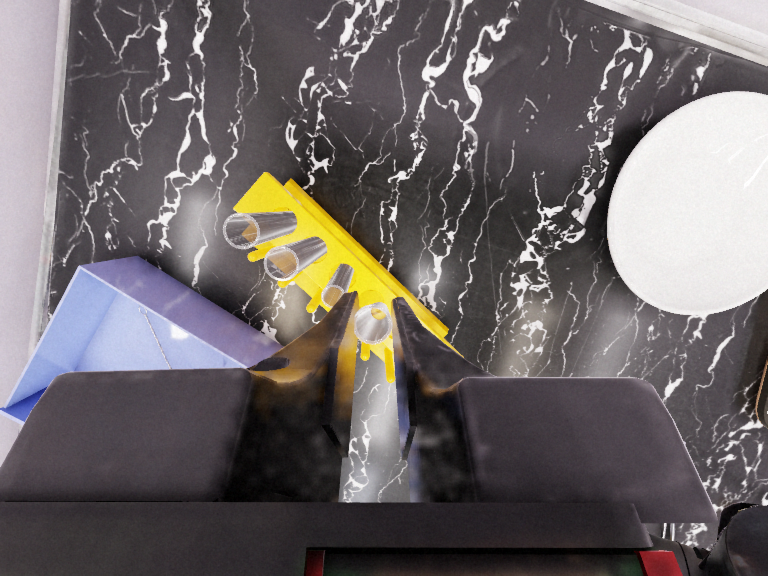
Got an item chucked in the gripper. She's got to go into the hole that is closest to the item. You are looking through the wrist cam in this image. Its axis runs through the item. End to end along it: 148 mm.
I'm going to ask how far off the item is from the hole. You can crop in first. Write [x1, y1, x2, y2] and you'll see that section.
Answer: [330, 280, 430, 380]
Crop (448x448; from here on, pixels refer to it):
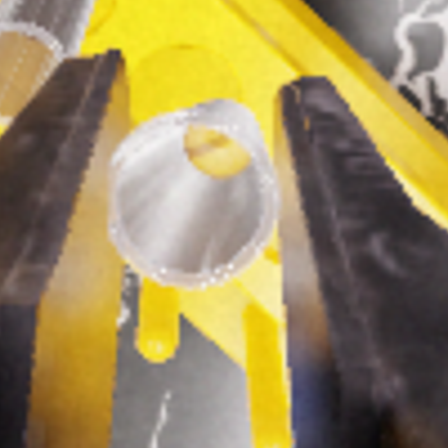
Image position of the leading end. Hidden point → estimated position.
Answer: [220, 139]
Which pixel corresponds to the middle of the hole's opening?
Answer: [183, 102]
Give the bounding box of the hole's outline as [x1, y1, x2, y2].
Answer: [123, 44, 242, 158]
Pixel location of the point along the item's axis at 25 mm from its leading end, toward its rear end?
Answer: [218, 144]
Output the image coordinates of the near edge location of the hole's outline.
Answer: [182, 44]
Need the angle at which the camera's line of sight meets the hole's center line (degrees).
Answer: 15 degrees
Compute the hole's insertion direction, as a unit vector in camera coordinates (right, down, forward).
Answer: [-0.03, -0.22, 0.98]
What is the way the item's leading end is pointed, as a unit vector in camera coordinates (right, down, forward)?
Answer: [0.00, 0.03, 1.00]
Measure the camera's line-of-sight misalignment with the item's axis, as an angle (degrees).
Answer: 2 degrees
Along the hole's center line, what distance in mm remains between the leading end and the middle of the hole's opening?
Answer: Hard to tell from nearly end-on: roughly 0 to 29 mm. A look from the side would help.
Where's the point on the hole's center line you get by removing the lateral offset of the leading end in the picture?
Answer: [182, 110]
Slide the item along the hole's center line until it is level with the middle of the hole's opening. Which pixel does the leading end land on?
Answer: [220, 130]
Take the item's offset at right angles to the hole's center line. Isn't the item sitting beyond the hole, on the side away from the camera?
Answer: Yes
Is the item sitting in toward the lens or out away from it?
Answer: out
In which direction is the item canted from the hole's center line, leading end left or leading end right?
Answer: Right
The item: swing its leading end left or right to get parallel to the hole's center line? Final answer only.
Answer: Left
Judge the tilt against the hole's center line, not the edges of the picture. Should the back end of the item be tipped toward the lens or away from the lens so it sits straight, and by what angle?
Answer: Away from the lens, 14°
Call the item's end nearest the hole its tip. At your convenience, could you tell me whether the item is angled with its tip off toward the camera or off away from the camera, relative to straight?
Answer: Away
